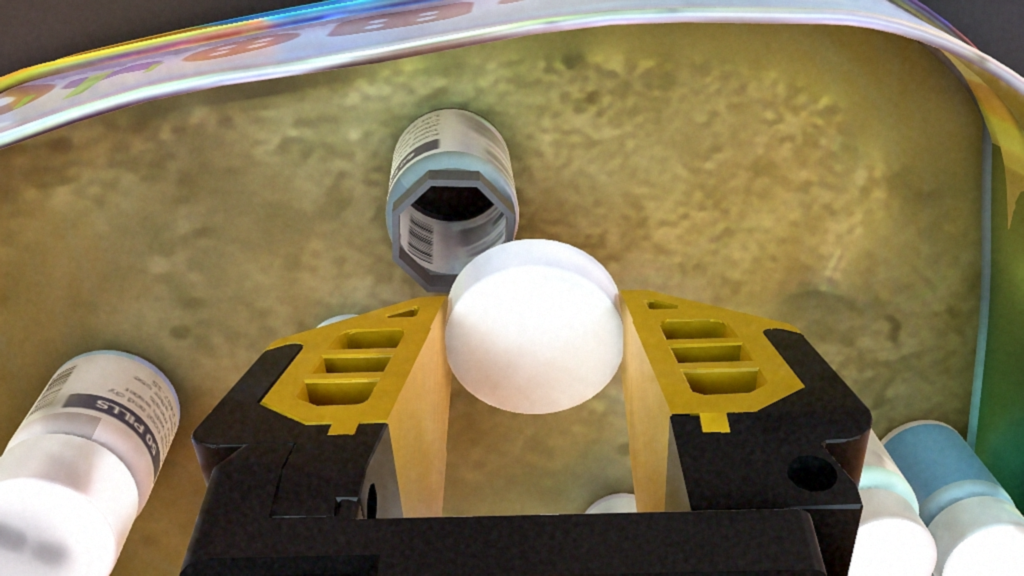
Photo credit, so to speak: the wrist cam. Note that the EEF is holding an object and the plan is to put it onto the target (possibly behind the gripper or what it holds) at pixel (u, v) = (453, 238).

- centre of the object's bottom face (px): (534, 312)
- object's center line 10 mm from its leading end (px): (534, 343)
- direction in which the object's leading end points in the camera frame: [0.01, -0.55, 0.84]
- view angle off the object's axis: 35°
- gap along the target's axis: 30.0 mm
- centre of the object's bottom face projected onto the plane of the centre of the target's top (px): (523, 251)
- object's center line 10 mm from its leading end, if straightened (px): (538, 336)
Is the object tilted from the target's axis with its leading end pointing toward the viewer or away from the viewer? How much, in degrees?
toward, 8°
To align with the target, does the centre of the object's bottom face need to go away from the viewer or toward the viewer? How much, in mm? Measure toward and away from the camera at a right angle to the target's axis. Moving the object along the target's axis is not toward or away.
toward, 4.8 mm
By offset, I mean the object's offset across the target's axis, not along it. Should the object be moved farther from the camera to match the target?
No
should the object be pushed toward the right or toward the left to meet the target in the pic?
toward the left
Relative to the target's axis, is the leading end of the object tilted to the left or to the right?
right
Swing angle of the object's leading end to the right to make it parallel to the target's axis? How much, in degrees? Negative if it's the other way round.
-5
